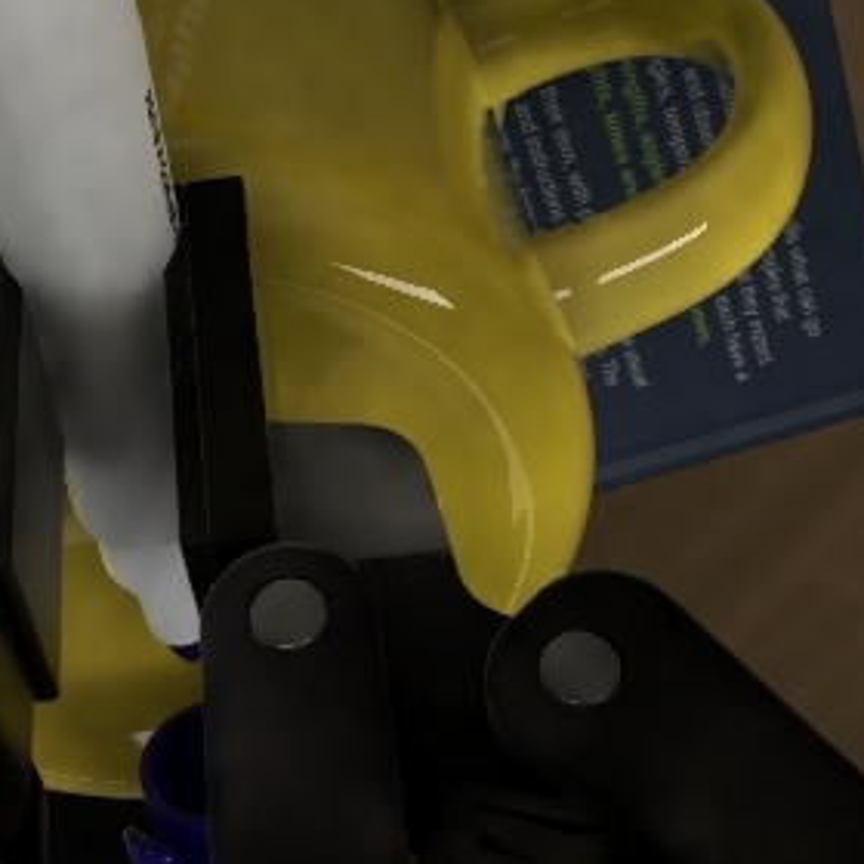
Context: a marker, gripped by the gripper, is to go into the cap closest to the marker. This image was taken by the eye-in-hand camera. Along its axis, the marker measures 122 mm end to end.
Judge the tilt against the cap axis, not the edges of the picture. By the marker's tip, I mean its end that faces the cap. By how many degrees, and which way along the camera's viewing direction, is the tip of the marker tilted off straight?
7° away from the camera

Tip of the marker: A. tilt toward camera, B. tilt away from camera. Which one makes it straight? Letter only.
A

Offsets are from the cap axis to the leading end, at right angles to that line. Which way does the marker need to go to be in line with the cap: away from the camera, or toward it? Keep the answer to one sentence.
It needs to go toward the camera.

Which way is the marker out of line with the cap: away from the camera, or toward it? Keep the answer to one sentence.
It is out of line away from the camera.

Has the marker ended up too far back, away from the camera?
Yes
